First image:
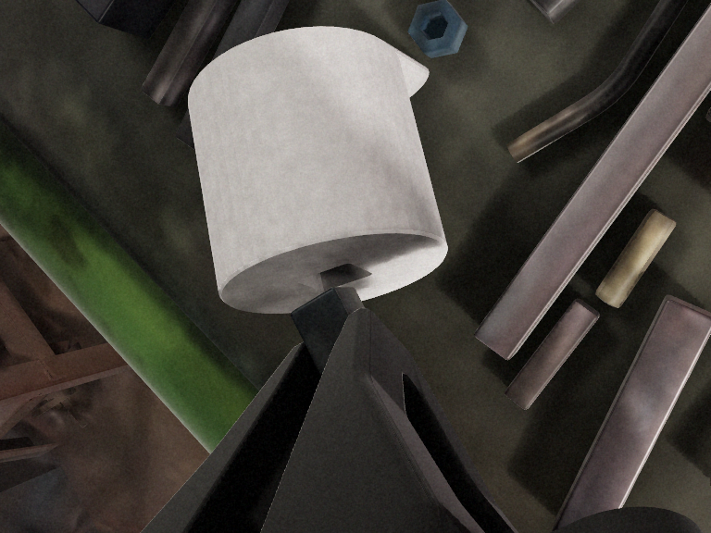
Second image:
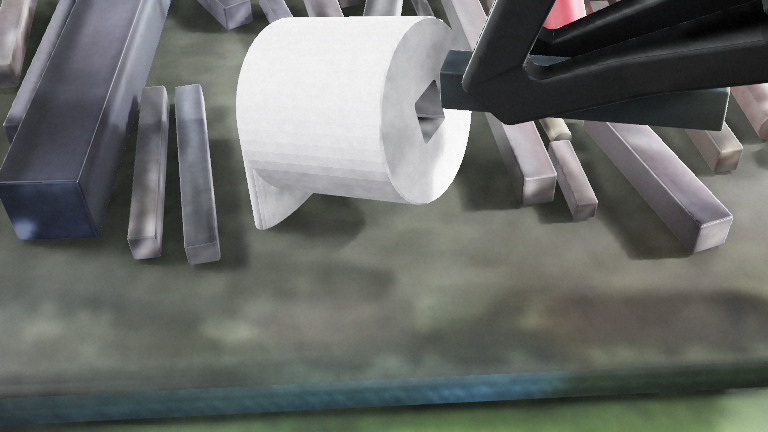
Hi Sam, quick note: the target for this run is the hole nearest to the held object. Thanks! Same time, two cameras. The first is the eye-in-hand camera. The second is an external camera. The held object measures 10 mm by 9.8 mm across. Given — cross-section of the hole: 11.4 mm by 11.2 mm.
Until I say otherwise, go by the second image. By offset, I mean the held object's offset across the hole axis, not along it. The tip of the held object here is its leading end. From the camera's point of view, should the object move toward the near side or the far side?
Toward the far side.
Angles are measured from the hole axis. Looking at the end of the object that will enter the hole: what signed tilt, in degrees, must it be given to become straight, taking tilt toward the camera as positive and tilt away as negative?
-16°
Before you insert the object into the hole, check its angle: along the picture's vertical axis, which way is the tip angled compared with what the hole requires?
Up
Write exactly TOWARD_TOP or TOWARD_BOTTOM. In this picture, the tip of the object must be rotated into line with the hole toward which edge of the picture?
TOWARD_BOTTOM
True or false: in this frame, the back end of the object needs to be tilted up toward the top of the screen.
True
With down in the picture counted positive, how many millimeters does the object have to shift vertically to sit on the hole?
8 mm
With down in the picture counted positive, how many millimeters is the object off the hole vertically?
-8 mm
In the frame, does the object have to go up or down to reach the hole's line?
It has to go down in the frame.
